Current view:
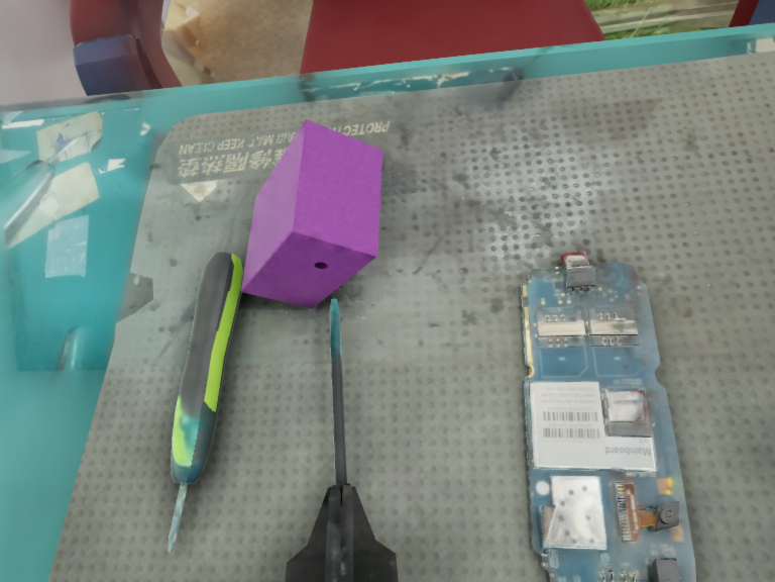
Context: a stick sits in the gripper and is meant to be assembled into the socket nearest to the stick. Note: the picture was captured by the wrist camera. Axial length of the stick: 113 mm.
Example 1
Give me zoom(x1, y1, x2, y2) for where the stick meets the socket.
zoom(230, 250, 420, 440)
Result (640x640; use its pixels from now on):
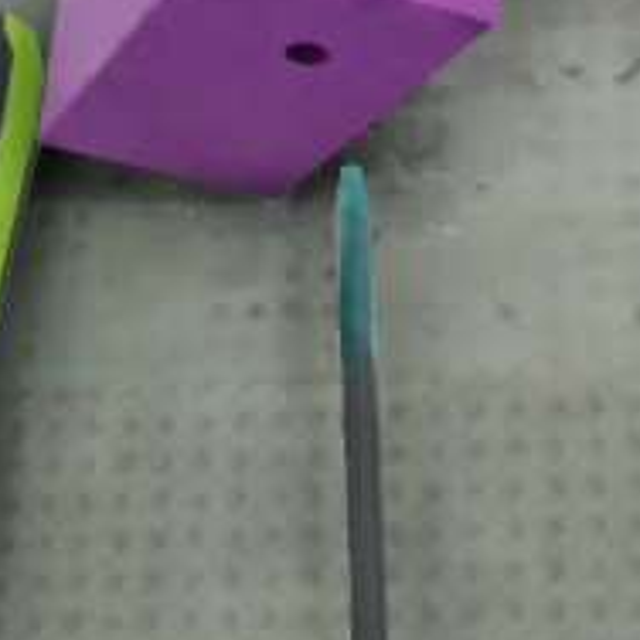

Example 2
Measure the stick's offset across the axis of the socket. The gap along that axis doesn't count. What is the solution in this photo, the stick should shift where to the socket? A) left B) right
A
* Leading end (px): [350, 168]

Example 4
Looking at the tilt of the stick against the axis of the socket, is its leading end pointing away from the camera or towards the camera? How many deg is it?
Towards, 5°

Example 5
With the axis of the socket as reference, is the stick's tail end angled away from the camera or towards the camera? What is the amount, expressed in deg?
Away, 5°
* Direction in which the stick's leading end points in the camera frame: [-0.07, -0.95, 0.32]
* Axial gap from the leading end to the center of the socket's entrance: 11 mm
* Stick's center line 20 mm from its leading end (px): [358, 355]
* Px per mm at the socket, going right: 9.6

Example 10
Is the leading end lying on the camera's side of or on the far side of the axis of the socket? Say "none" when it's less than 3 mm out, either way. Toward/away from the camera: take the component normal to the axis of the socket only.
Far side

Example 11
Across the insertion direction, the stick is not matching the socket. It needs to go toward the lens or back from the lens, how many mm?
Toward the lens, 5 mm.
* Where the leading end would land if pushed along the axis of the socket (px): [358, 77]
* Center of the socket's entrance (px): [307, 53]
